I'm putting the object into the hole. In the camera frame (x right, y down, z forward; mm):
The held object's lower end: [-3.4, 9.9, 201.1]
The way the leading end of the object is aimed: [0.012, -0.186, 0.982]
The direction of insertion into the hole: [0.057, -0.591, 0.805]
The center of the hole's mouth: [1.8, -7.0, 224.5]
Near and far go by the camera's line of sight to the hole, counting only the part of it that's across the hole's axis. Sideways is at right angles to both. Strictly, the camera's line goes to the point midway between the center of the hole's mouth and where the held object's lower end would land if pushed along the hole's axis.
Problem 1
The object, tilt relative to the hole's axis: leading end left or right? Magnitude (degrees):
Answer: 0 deg

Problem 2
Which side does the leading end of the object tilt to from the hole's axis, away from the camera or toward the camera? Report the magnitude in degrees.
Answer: 26 deg away

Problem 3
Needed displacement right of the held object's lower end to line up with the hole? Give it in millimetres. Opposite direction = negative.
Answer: 4
